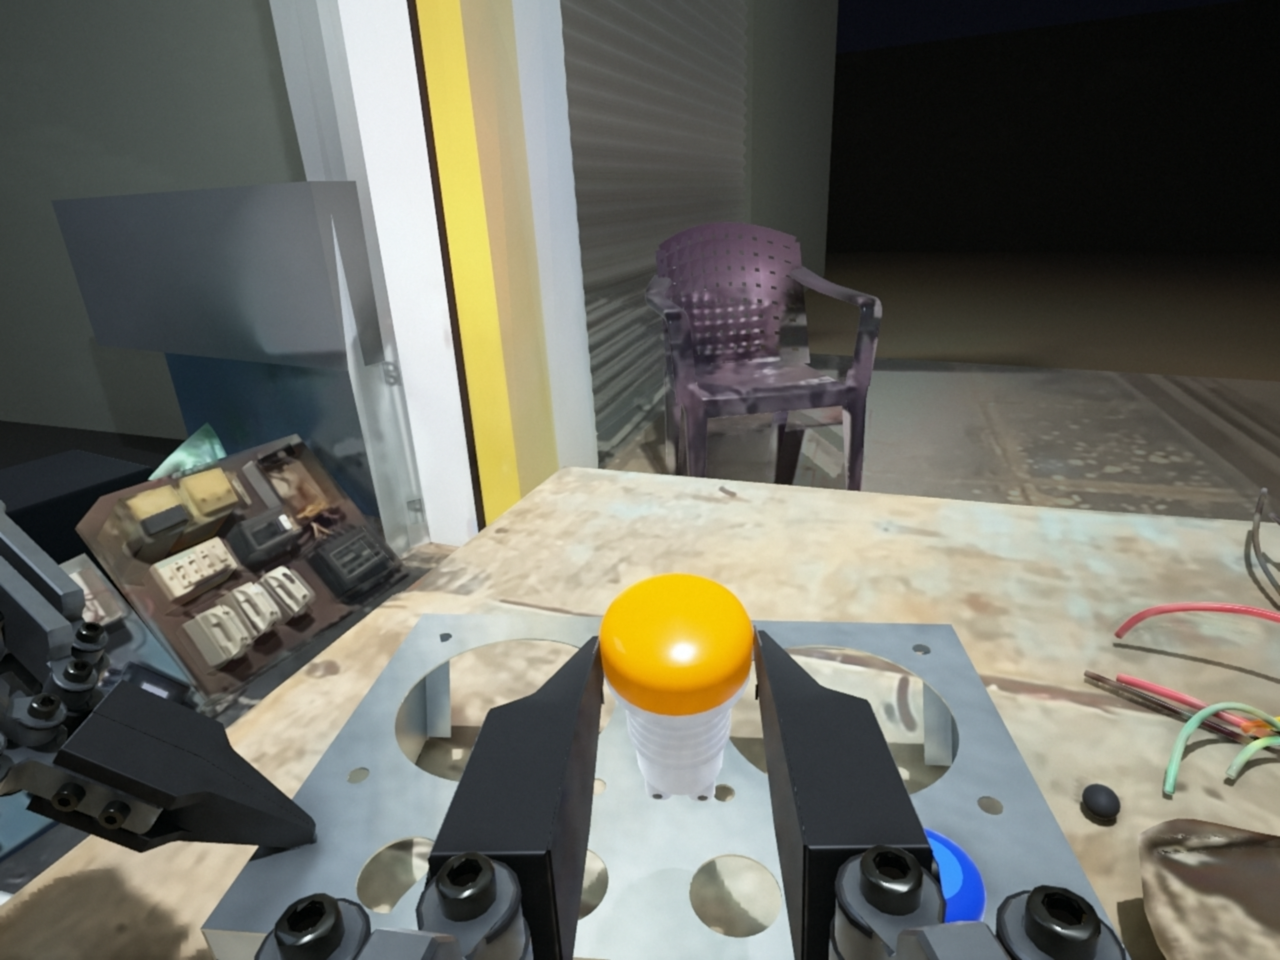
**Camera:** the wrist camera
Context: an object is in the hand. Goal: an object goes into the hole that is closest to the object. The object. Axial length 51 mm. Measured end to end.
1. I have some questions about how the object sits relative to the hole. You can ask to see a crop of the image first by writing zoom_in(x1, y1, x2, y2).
zoom_in(440, 450, 950, 960)
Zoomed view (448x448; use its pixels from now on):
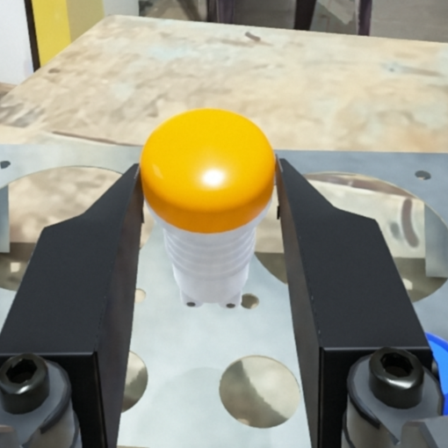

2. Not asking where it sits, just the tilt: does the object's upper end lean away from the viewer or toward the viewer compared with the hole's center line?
toward

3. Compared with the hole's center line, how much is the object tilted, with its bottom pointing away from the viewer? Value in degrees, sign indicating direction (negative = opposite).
14

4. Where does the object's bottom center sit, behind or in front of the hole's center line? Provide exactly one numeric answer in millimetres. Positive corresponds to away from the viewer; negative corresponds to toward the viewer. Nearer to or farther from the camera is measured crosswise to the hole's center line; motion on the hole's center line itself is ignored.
-2

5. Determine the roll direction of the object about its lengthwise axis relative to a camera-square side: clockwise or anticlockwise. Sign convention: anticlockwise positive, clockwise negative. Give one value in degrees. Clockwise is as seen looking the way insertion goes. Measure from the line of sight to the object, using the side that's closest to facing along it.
-3

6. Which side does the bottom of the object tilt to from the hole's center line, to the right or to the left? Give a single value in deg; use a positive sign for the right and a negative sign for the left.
0

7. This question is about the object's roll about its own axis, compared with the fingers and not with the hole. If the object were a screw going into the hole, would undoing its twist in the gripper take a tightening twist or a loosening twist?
It would take a loosening twist of 3 degrees.
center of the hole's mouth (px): (259, 389)
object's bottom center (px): (211, 289)
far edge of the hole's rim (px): (257, 354)
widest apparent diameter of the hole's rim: 83 px
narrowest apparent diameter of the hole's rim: 72 px
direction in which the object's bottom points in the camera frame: [0.05, 0.81, 0.58]
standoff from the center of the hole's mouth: 36 mm
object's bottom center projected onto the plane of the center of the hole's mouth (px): (214, 394)
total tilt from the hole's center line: 14°
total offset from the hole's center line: 12 mm
